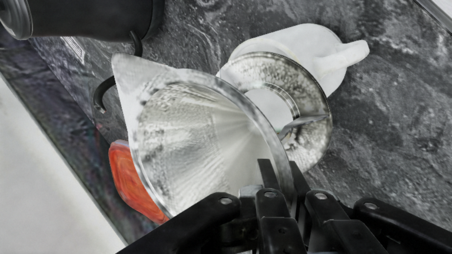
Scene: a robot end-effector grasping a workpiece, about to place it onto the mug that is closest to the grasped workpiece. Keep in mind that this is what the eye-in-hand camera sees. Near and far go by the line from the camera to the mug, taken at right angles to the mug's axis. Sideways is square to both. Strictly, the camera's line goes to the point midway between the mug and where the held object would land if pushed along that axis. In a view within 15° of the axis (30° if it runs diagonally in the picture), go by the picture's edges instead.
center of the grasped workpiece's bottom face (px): (264, 118)

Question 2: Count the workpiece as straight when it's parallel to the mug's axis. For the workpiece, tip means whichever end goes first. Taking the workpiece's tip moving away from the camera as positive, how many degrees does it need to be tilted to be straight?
-9°

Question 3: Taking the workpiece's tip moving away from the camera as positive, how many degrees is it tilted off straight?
9°
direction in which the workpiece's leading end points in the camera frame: [0.52, -0.35, 0.78]

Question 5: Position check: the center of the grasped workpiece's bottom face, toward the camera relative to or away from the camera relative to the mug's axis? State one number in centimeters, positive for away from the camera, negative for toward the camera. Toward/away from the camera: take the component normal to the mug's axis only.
-0.38
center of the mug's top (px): (263, 88)
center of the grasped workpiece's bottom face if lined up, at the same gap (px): (246, 98)

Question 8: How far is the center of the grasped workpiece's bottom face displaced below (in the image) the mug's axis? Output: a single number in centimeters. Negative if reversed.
2.03
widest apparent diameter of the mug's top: 99 px
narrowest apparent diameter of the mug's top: 79 px
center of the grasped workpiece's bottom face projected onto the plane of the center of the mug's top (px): (279, 107)
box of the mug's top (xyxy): [224, 38, 309, 132]
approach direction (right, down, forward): [0.63, -0.41, 0.67]

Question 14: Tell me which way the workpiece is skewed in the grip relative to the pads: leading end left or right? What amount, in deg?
right, 32 degrees
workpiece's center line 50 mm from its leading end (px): (230, 144)
